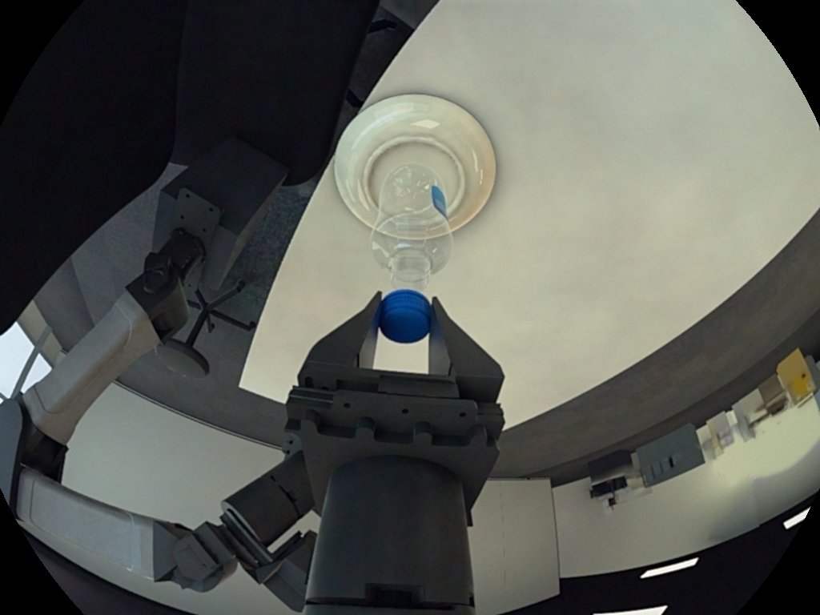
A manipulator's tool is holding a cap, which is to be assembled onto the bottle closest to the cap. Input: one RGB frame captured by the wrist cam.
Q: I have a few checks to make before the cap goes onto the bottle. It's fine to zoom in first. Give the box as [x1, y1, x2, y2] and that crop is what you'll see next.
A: [360, 240, 460, 340]
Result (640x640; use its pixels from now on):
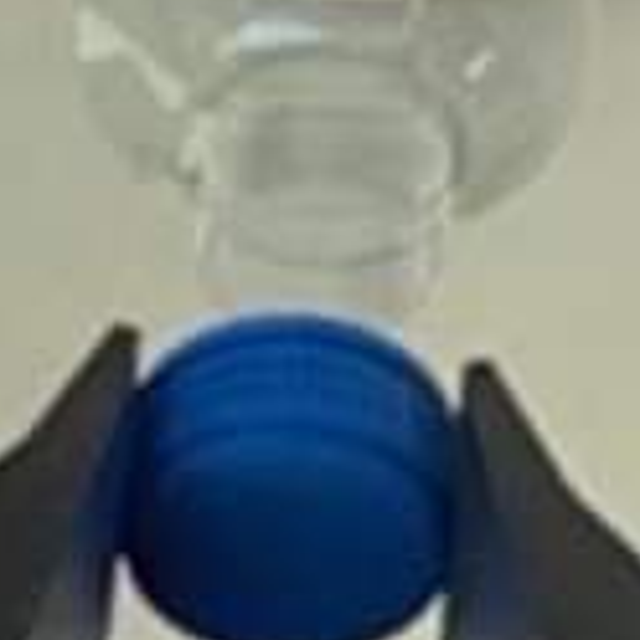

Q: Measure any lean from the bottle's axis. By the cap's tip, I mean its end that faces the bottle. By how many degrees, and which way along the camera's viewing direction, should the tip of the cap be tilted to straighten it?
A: 4.4° toward the camera

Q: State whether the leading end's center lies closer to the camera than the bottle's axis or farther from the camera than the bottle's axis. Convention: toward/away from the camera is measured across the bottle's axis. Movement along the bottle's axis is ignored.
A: farther

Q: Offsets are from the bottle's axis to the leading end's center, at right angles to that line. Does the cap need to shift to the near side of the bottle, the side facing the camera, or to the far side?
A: near

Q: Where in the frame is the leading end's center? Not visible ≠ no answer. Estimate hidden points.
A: (291, 437)

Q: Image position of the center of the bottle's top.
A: (321, 264)

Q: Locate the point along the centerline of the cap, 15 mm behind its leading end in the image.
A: (286, 550)

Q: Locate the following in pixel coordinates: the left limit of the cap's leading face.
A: (126, 431)

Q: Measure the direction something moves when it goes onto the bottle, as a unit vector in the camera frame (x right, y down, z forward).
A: [0.02, -0.74, 0.67]

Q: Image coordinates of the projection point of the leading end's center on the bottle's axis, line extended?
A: (316, 427)

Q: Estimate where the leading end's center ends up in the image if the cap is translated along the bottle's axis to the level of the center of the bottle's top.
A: (298, 274)
